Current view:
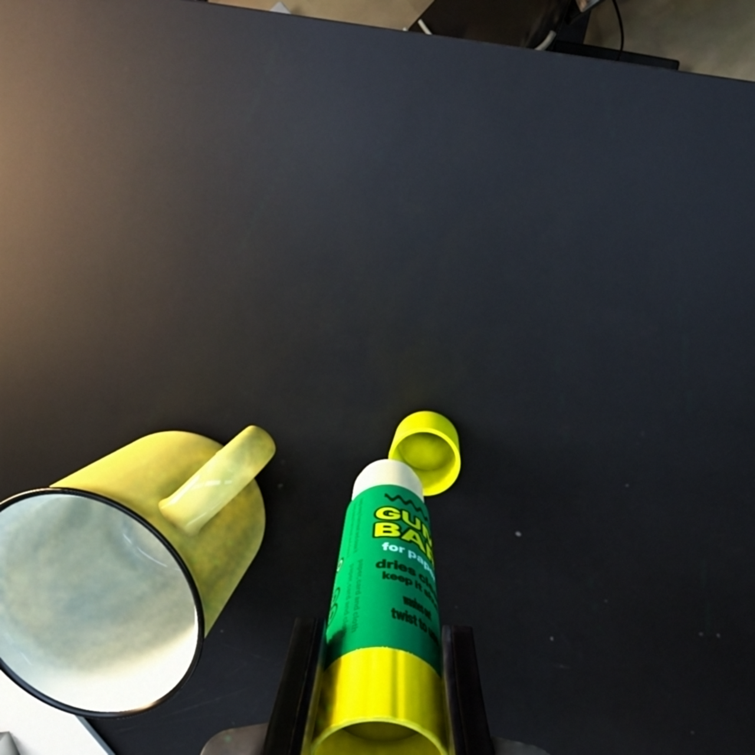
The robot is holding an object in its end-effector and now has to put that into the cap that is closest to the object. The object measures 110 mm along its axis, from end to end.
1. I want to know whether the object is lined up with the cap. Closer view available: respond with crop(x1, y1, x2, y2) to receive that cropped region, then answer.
crop(260, 410, 580, 730)
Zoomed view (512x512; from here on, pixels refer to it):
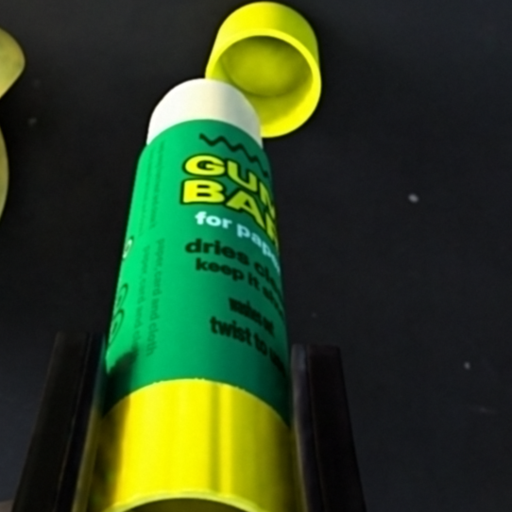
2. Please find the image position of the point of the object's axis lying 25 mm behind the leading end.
(203, 180)
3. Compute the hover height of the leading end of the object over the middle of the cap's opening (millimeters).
18 mm
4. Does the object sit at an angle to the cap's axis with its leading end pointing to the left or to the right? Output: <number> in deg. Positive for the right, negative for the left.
-6.3
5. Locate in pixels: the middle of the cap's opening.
(262, 84)
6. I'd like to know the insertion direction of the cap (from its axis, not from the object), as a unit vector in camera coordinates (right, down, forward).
[0.13, -0.21, 0.97]
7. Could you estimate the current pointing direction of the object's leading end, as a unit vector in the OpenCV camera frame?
[0.04, -0.32, 0.95]
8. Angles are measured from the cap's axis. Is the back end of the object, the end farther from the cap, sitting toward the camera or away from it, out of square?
Away from it
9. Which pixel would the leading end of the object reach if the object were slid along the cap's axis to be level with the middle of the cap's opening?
(213, 94)
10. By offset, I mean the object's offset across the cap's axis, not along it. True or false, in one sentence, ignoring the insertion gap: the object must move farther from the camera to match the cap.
False, it must not move farther from the camera.
